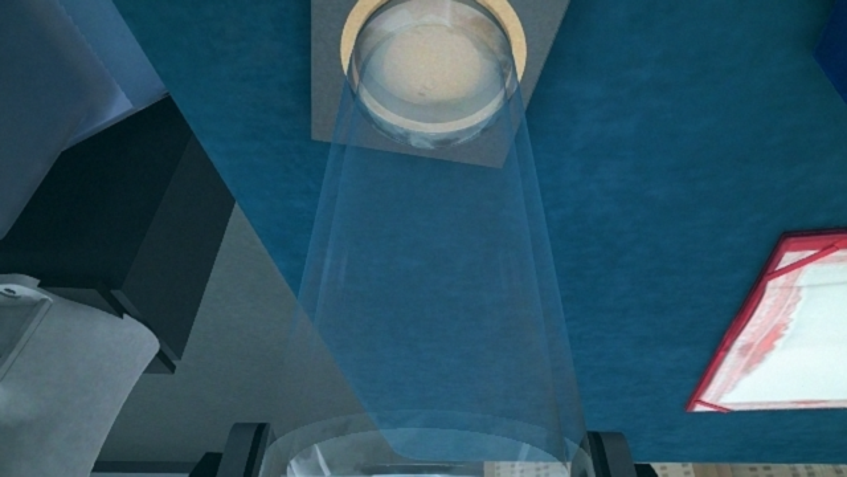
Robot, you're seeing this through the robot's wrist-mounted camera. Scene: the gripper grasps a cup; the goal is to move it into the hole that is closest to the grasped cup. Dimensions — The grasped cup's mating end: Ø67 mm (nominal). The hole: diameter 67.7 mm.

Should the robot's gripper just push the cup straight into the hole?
No. Swing the cup's rear end 4.8° to the far side, pivoting on its leading end. Shift the cup 0.29 cm to the far side. Then slide it straight in.
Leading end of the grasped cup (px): [431, 69]
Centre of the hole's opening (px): [432, 61]
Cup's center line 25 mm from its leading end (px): [431, 104]
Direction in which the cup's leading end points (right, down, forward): [0.02, -0.74, 0.67]
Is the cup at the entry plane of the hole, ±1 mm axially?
No
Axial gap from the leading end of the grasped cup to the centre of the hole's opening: 0.98 cm
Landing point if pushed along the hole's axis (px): [432, 55]
